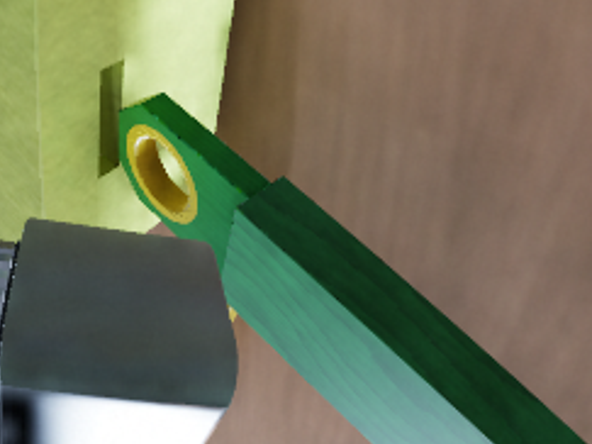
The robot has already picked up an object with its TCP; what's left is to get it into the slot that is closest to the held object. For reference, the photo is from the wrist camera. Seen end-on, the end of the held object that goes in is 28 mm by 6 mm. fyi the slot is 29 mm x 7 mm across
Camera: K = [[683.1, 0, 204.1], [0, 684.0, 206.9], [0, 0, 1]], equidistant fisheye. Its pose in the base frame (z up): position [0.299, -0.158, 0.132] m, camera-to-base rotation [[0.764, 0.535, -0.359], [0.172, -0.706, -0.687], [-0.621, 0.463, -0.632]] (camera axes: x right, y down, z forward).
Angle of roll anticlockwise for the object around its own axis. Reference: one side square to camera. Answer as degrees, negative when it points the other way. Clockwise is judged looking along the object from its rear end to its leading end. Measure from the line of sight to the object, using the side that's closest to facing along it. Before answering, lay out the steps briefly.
Across its leading end, its midline runs from (117,135) to (140,123)
Square to the camera, that would run from (119,139) to (138,118)
So it's rolled about 32° clockwise
Final answer: -32

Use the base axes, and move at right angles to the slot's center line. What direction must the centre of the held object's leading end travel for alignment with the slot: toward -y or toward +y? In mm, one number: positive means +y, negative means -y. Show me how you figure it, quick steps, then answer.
Move toward the bottom of the picture ≈ 0.6 mm, along [0.06, -0.72, 0.69]
Move further from the camera ≈ 3.0 mm, along [0.05, -0.69, -0.72]
y: 0.6 × -0.72 + 3.0 × -0.69 = -2.5 mm
Final answer: -2.5

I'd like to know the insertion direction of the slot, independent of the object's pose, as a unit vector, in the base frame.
[-1.00, -0.08, 0.00]

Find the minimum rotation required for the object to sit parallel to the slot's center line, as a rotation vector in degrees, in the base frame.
[-1, 8, 6]

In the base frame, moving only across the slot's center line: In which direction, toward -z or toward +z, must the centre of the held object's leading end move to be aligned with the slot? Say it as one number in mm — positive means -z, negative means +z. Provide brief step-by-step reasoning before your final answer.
Move toward the bottom of the picture ≈ 0.6 mm, along [0.06, -0.72, 0.69]
Move further from the camera ≈ 3.0 mm, along [0.05, -0.69, -0.72]
z: 0.6 × 0.69 + 3.0 × -0.72 = -1.7 mm
Final answer: 1.7

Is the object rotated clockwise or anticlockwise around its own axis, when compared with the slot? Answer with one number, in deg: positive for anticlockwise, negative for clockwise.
8

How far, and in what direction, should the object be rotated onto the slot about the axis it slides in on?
8 degrees clockwise

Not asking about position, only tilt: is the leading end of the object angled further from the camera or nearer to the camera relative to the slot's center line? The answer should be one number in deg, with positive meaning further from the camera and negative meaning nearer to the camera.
1

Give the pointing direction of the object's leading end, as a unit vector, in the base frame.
[-0.99, 0.03, -0.14]

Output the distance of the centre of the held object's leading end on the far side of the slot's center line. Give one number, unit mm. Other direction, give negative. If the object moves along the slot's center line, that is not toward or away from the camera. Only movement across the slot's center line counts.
-3.0
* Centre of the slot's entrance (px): (110,121)
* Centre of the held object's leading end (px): (129,129)
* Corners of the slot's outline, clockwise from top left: (100,70), (124,58), (119,166), (98,179)
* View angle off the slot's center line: 55 deg
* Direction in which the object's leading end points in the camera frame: [-0.67, -0.62, 0.42]
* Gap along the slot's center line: 7.2 mm
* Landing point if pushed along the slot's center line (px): (105,115)
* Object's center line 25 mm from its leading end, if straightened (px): (222,184)
